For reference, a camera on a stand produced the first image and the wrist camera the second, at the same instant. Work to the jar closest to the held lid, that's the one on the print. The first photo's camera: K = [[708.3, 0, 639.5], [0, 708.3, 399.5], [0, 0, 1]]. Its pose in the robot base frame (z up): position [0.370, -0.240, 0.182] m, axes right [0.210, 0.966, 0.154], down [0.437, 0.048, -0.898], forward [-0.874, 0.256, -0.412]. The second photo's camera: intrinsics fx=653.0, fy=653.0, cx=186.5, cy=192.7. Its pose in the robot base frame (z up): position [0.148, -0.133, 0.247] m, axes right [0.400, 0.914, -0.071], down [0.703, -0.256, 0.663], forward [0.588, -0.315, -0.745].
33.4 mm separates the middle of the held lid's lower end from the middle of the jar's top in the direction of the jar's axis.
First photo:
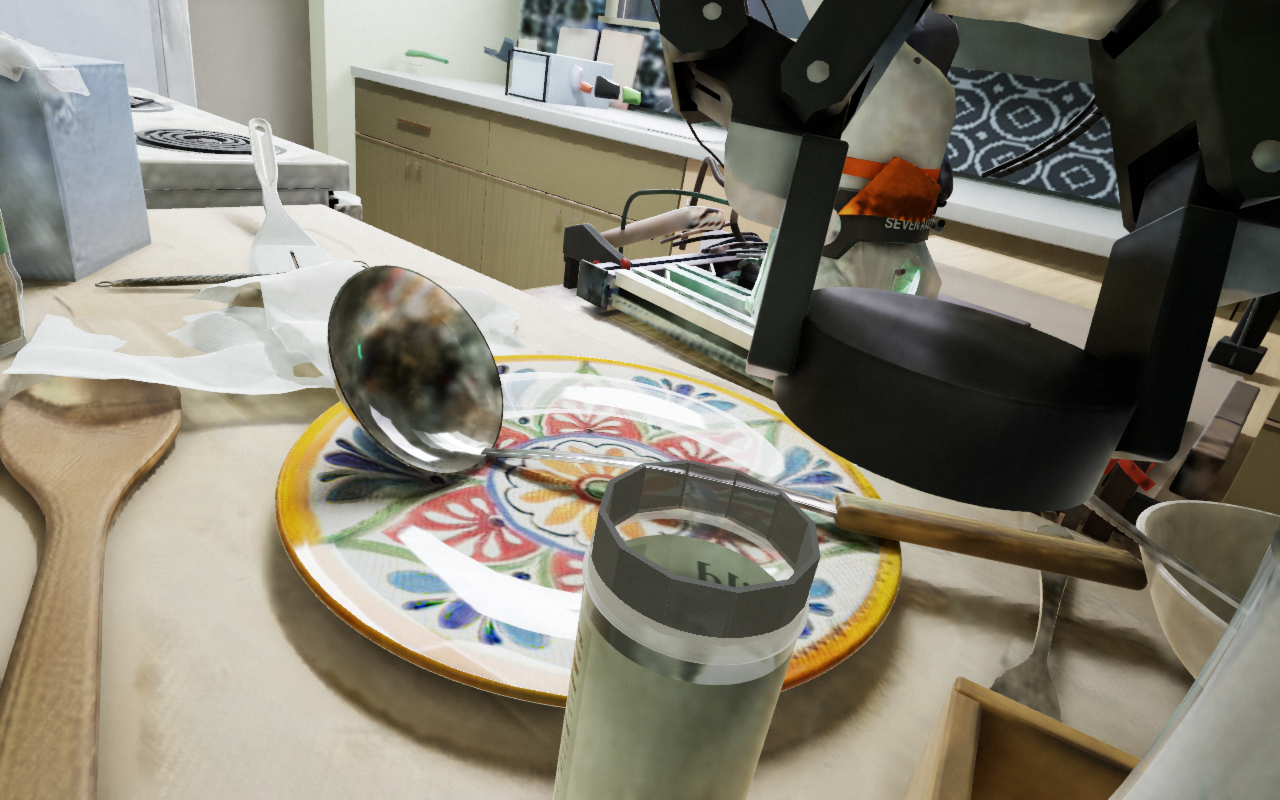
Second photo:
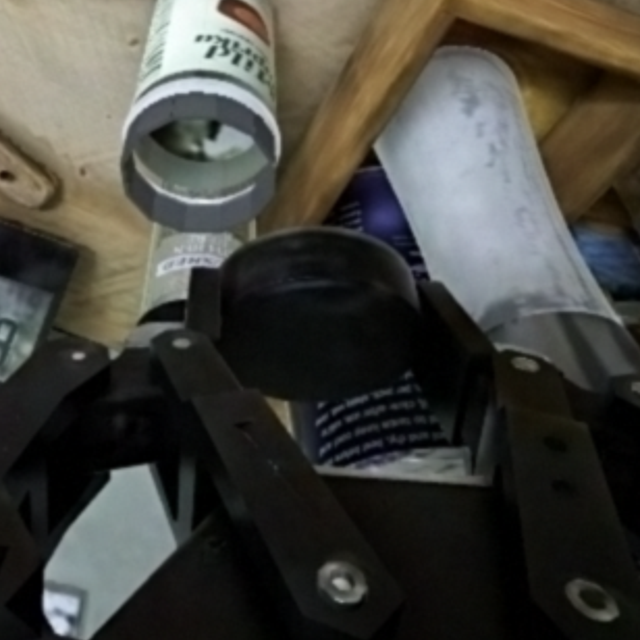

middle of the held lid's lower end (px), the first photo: (924, 424)
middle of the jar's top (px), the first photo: (709, 517)
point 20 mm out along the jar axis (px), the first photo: (730, 430)
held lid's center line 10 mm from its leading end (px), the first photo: (944, 369)
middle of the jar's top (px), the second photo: (198, 179)
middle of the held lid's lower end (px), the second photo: (310, 295)
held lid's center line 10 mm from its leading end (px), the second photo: (313, 327)
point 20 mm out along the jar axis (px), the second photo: (193, 228)
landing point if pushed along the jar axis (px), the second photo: (302, 207)
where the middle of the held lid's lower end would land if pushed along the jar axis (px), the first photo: (867, 582)

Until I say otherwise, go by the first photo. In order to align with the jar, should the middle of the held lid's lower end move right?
no

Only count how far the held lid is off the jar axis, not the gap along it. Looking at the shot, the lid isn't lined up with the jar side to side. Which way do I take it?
Left

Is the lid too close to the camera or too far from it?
Too close

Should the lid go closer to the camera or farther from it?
Farther

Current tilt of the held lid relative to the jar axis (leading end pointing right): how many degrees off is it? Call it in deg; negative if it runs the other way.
-0.9

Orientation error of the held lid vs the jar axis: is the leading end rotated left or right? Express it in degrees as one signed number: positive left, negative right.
0.9
